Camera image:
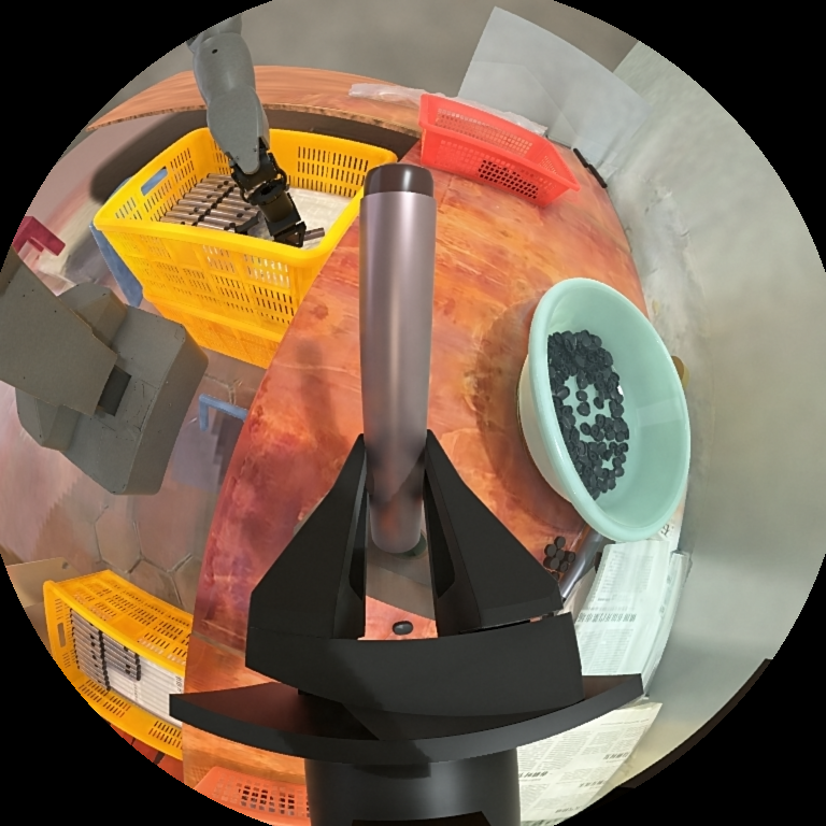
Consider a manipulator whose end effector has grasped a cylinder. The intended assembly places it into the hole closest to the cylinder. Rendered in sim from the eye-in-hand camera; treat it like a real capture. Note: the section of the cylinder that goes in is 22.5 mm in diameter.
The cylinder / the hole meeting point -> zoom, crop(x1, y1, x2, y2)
crop(270, 310, 560, 600)
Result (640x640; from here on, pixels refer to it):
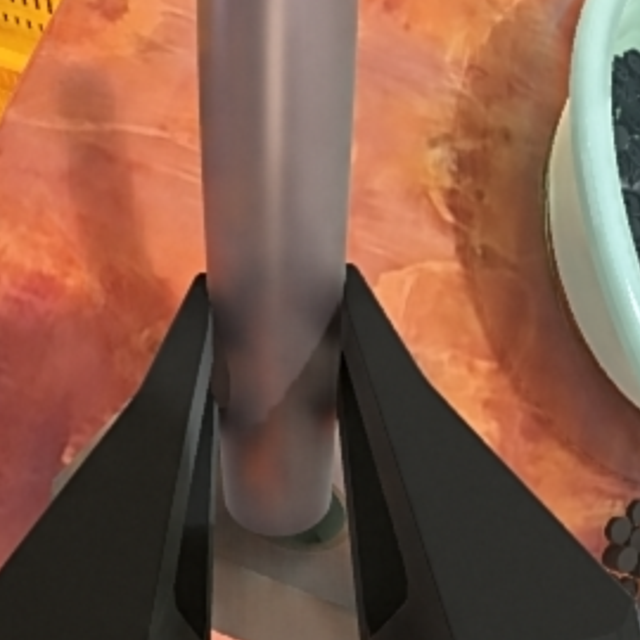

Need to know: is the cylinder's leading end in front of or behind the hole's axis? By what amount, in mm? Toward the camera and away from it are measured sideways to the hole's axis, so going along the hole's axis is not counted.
In front, 6.7 mm

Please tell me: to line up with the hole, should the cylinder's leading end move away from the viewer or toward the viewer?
Away

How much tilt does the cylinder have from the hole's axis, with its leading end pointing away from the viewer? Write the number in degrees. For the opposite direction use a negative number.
13

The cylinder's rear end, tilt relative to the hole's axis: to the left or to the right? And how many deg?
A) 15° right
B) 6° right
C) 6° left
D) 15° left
D

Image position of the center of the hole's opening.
(291, 502)

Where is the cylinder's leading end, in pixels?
(277, 494)

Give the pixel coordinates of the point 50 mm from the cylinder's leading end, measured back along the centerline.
(276, 299)

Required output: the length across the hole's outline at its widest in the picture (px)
114 px

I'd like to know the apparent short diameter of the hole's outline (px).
71 px

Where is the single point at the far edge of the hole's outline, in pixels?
(304, 472)

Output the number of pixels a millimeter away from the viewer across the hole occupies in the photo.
2.7

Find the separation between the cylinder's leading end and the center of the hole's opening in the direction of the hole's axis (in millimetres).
6.1 mm

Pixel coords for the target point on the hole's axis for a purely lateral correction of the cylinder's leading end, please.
(300, 483)

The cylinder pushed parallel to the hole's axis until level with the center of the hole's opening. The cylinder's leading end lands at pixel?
(269, 514)

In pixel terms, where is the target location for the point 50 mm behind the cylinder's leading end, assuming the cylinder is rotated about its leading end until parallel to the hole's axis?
(362, 292)
